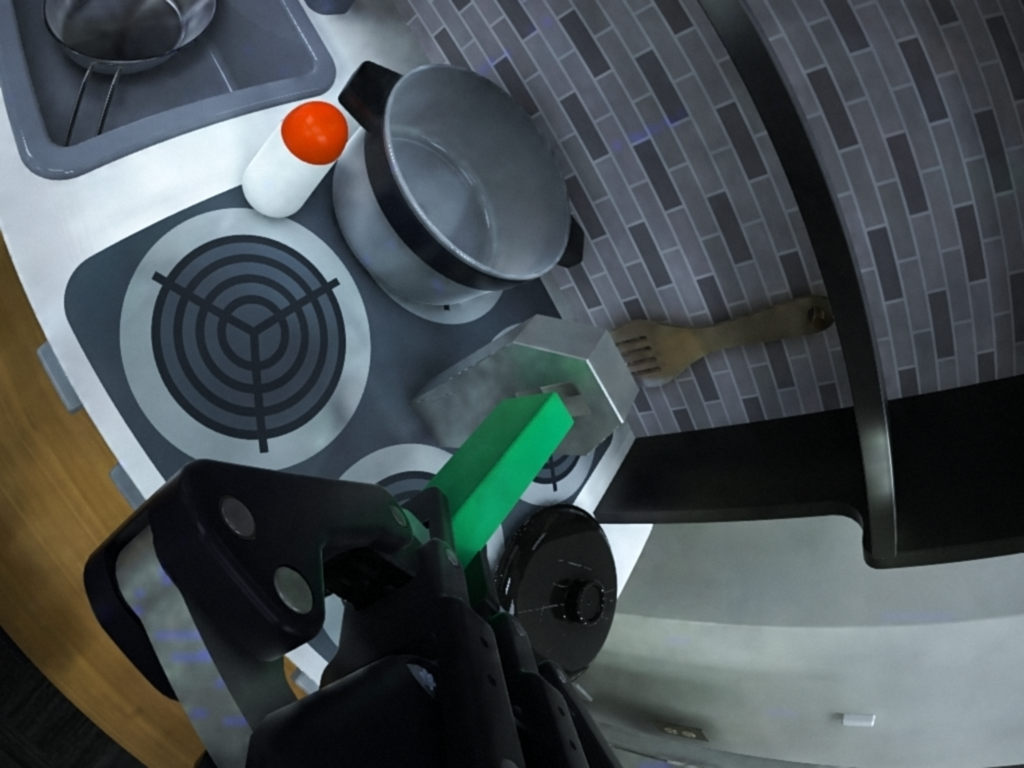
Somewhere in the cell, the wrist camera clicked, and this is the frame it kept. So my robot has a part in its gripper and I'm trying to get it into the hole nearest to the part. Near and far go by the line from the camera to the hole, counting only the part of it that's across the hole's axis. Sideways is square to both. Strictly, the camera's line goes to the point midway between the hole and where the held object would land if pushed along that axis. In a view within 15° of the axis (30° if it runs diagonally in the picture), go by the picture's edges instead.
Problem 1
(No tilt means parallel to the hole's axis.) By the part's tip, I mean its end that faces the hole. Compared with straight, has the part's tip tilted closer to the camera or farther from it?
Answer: Closer to the camera.

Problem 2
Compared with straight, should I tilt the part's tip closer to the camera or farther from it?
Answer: Farther from the camera.

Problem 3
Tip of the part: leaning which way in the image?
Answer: Right

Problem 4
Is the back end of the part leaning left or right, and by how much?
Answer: Left, 3°

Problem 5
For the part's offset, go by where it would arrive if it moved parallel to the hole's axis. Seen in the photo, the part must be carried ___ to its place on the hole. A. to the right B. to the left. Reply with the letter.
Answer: A

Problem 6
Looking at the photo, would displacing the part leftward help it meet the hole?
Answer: No

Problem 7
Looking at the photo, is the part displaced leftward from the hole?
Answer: Yes

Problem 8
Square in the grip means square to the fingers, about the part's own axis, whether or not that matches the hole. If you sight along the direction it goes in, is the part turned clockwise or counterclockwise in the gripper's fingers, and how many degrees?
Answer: Clockwise, 3 degrees

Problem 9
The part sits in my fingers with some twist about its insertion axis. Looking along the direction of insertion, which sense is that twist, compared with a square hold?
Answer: Clockwise

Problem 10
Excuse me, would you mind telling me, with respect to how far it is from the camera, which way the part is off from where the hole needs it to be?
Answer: Too near the camera

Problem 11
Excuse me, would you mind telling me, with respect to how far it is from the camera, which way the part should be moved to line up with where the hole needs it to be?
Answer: Farther from the camera

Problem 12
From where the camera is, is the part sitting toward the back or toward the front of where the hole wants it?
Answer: front
